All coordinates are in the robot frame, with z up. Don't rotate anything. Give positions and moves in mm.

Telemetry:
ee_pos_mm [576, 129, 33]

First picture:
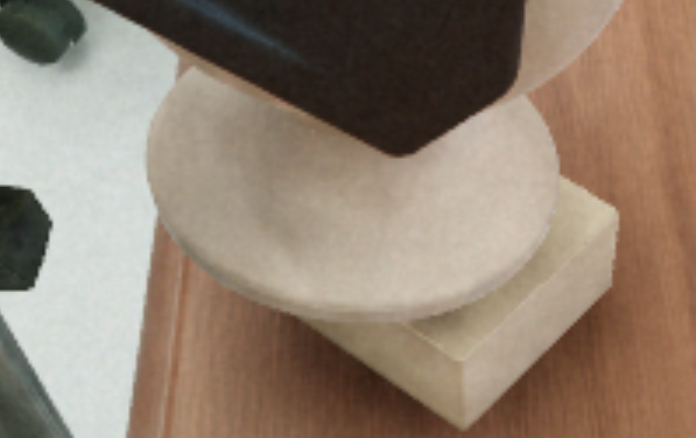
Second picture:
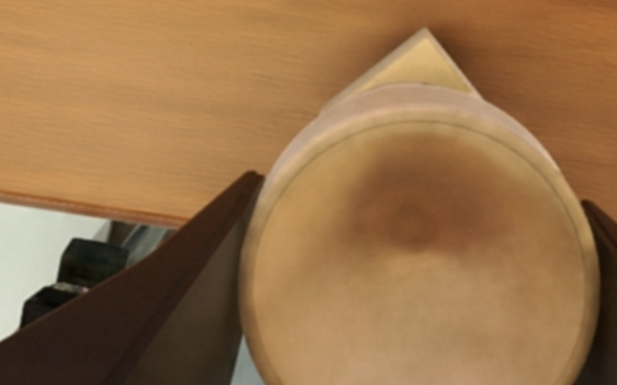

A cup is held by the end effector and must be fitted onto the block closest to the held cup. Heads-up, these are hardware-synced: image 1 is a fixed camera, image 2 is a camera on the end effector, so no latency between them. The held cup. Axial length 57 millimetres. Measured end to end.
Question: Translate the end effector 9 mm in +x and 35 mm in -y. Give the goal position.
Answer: [585, 94, 33]
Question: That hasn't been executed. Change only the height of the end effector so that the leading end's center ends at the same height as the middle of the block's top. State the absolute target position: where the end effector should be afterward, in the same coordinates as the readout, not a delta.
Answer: [576, 129, 26]
